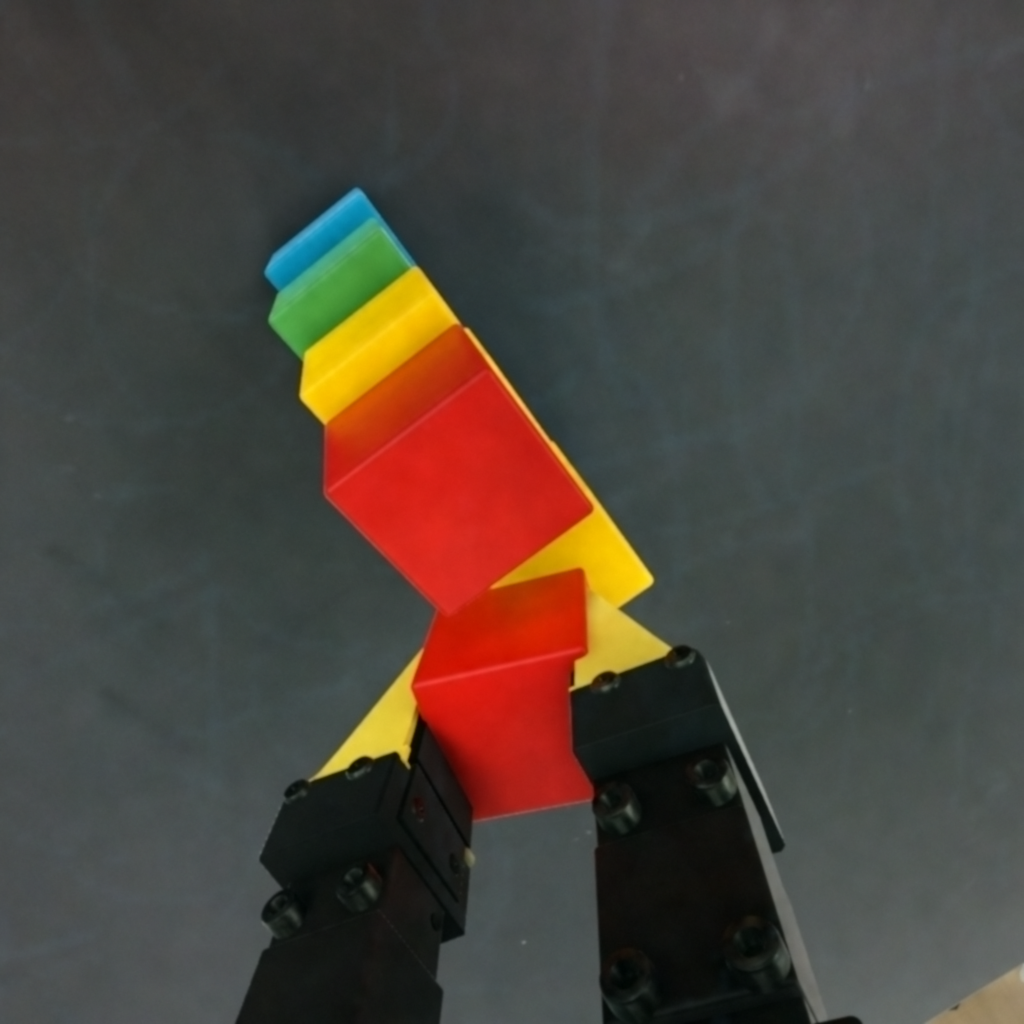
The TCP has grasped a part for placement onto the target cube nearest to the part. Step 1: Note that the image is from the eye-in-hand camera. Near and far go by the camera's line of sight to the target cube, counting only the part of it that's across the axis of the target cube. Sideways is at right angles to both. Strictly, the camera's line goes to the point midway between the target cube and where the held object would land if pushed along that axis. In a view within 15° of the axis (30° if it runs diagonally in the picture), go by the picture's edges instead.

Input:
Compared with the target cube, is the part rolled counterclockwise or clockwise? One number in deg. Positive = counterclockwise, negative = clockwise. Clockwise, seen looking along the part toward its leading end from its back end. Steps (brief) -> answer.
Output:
Across its leading end, its midline runs from (462,661) to (603,629)
Matched to the target cube, that would run from (472,678) to (594,611)
So it's rolled about 17° clockwise
Answer: -17

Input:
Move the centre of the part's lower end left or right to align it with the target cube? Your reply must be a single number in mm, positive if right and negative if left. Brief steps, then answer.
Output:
Leading end at (531,645), target cube at (567,579)
Gap along the axis ≈ 10.9 mm
Pushed straight on, it lands at (519,615)
Its miss has a component of 58.6 px left
Scale that way ≈ 4.63 px/mm
Offset = 58.6 / 4.63 = 12.7 mm
Answer: +12.7

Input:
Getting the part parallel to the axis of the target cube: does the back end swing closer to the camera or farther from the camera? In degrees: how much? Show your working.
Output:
Leading end at (531,645)
20 mm back along its center line: (525,705)
If it were straight, that would be at (558,712)
The difference has a component of 16.8 px closer to the camera
At about 4.13 px/mm, that's 16.8 / 4.13 = 4.1 mm
Its back end leans asin(4.1 / 20) = 12° that way, so its leading end points farther from the camera
Answer: 12° farther

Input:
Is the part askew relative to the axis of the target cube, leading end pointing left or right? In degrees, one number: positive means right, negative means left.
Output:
+14

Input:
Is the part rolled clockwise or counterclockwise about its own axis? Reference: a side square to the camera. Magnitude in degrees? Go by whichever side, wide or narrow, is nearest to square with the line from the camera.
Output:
22° counterclockwise

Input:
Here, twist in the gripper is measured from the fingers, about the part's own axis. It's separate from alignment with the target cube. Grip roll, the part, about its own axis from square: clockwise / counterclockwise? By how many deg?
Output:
8° clockwise

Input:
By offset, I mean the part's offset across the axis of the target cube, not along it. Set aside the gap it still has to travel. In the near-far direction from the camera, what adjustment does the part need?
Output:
Move it nearer the camera.

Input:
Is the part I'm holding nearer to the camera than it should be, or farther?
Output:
It's farther than it should be.

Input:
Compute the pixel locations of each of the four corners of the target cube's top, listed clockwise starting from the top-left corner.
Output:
(470,575), (589,489), (657,583), (547,660)

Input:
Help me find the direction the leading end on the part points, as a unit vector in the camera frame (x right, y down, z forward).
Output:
[0.08, -0.36, 0.93]
